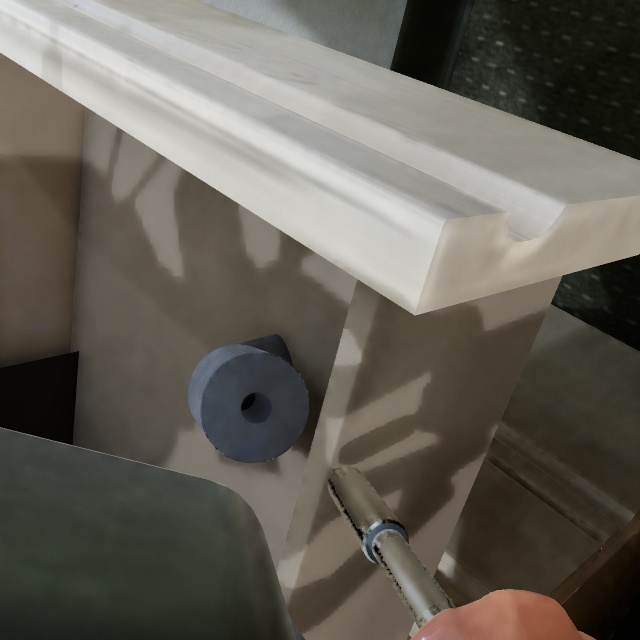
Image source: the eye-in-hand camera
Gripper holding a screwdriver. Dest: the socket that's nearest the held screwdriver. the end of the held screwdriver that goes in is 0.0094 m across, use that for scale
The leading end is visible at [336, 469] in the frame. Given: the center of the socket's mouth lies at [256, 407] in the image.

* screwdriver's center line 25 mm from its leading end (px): [360, 504]
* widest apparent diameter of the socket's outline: 32 px
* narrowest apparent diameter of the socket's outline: 30 px
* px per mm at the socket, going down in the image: 2.5
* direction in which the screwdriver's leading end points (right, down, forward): [-0.19, -0.10, 0.98]
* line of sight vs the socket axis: 15°
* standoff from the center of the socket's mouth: 100 mm
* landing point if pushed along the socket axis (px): [255, 407]

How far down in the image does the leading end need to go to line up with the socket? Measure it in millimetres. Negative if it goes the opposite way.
0

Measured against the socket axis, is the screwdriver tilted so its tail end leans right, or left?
left

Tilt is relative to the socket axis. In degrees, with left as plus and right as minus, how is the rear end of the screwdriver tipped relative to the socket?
+6°

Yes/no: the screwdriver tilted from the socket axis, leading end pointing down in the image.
no

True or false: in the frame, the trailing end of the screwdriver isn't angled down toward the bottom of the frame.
False
